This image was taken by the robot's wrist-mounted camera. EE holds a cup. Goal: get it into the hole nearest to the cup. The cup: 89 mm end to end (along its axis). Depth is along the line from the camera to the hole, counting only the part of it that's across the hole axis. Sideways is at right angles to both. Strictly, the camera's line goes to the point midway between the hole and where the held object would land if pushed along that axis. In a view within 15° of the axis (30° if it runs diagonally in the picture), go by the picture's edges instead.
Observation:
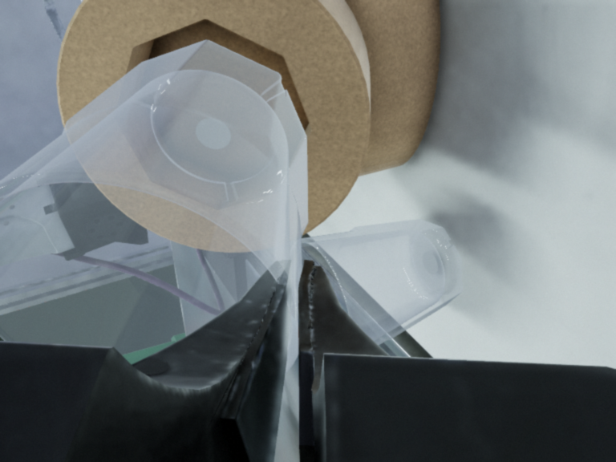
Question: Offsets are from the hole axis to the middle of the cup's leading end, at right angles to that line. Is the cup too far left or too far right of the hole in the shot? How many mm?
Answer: Right, 2.1 mm

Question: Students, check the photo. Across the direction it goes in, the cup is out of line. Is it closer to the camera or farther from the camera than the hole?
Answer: Closer

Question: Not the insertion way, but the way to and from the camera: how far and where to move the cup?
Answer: 3.3 mm farther from the camera

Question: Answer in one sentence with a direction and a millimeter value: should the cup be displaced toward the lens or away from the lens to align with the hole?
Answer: It should be displaced 3.3 mm away from the lens.

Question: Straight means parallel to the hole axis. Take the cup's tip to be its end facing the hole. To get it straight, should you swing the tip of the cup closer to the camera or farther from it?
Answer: farther
